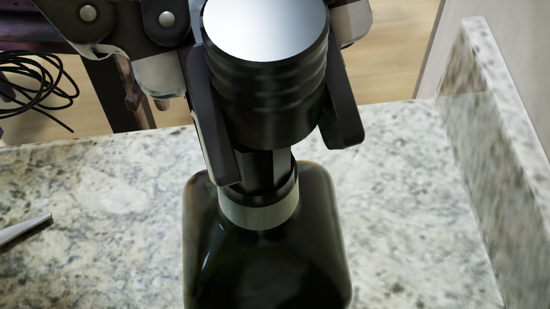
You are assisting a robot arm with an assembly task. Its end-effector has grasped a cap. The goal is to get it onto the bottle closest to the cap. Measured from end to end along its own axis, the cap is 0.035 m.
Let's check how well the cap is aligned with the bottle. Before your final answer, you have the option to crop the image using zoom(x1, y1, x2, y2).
zoom(110, 0, 390, 280)
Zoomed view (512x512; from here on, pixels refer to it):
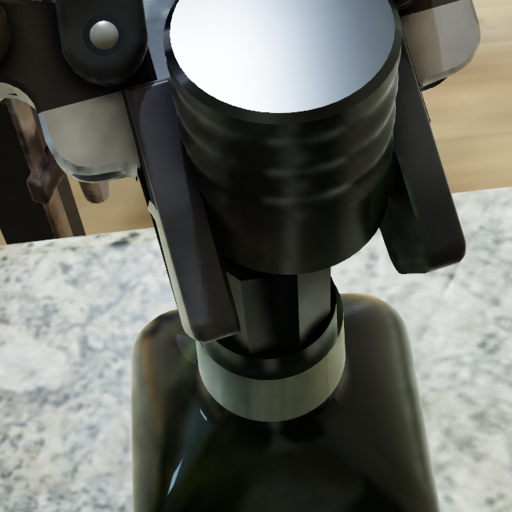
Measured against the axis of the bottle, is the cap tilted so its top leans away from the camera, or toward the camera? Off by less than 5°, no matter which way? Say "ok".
ok
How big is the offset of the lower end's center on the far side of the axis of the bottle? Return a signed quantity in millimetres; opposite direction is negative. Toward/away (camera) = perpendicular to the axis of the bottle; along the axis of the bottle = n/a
-10
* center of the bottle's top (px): (260, 221)
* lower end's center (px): (289, 191)
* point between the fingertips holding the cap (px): (324, 299)
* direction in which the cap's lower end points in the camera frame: [0.02, 0.52, 0.85]
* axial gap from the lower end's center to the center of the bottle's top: 21 mm
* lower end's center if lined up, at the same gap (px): (254, 145)
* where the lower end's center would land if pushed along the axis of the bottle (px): (292, 264)
